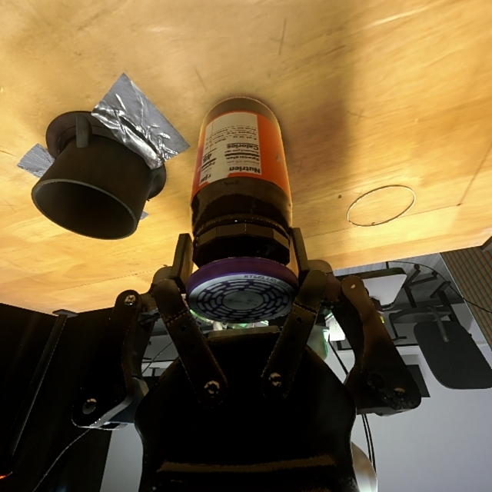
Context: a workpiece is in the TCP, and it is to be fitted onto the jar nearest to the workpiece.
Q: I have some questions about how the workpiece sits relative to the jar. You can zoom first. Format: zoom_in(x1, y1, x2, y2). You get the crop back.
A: zoom_in(160, 190, 350, 380)
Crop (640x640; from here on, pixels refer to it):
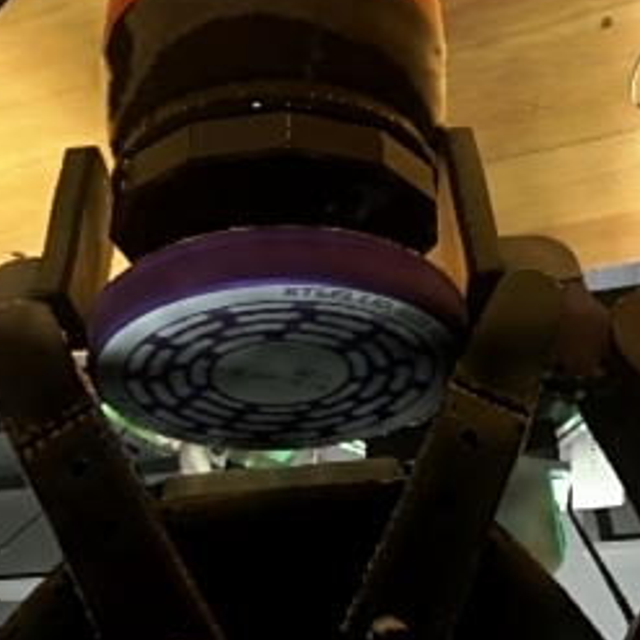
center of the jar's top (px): [275, 241]
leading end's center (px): [278, 336]
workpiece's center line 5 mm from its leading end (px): [279, 361]
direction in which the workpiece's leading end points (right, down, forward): [-0.04, -0.77, 0.64]
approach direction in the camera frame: [-0.02, -0.85, 0.53]
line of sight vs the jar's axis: 62°
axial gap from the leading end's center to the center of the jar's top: 16 mm
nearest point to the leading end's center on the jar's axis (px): [276, 323]
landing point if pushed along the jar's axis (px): [277, 256]
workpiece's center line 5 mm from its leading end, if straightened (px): [279, 363]

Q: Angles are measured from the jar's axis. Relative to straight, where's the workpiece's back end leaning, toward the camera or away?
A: It's leaning toward the camera.

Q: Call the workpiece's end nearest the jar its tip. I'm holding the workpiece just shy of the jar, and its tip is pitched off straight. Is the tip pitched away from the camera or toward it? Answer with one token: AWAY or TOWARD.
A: AWAY

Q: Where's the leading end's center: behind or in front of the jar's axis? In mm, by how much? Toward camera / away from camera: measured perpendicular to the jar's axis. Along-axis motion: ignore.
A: behind, 6 mm

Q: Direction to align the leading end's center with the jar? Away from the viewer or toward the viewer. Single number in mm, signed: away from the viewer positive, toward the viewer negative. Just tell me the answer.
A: -6
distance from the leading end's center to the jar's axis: 6 mm
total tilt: 8°
